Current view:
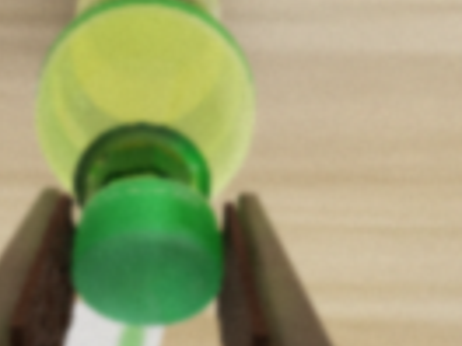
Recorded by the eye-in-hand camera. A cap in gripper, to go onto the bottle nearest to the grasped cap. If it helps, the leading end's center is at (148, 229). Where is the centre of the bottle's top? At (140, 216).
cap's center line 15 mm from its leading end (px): (146, 284)
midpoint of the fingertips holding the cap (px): (147, 251)
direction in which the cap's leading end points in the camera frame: [0.03, -0.71, 0.70]
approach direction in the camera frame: [0.02, -0.53, 0.85]
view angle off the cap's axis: 45°
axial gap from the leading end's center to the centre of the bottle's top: 0.005 m
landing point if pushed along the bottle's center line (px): (148, 216)
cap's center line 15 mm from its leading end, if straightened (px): (147, 271)
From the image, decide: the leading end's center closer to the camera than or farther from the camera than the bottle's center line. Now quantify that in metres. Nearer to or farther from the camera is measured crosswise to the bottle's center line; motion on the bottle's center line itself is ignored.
0.000 m
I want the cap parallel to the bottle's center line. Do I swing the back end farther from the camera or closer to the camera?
closer
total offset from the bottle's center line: 0.002 m
